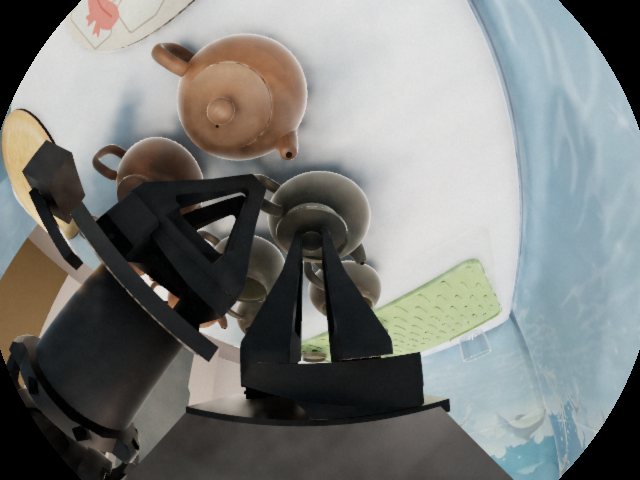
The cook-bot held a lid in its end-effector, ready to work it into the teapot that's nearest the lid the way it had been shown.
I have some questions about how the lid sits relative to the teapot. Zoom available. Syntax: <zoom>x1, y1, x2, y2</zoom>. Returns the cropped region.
<zoom>220, 110, 390, 280</zoom>
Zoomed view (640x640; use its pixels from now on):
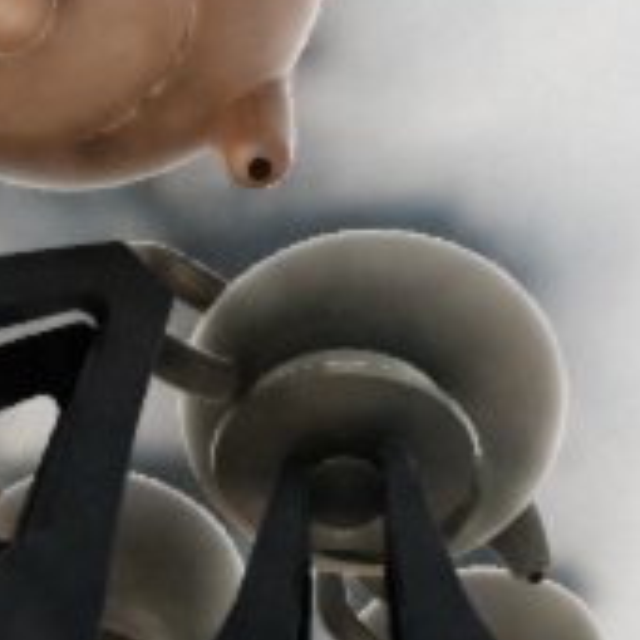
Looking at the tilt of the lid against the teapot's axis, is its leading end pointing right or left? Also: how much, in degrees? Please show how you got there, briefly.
Leading end at [345, 426]
20 mm back along its center line: [345, 516]
If it were straight, that would be at [345, 509]
The difference has a component of 0.0 px right
At about 6.33 px/mm, that's 0.0 / 6.33 = 0.0 mm
Its tail end leans asin(0.0 / 20) = 0° that way
Answer: 0°
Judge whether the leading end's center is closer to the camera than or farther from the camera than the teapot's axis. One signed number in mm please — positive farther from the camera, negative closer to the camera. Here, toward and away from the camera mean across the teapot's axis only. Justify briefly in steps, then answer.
Leading end at [345, 426], teapot at [374, 494]
Gap along the axis ≈ 3.1 mm
Pushed straight in, it lands at [345, 414]
Its miss has a component of 80.4 px closer to the camera
Scale that way ≈ 4.01 px/mm
Offset = 80.4 / 4.01 = 20.0 mm
Answer: -20.0
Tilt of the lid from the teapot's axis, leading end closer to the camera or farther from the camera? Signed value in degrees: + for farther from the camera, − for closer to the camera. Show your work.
If it were straight, the lid would be seen about 41° from end-on
It's seen about 46° from end-on
Its tail end leans 46 - 41 = 5° farther from the camera, so its leading end points closer to the camera
Answer: -5
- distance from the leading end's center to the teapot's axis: 20.7 mm
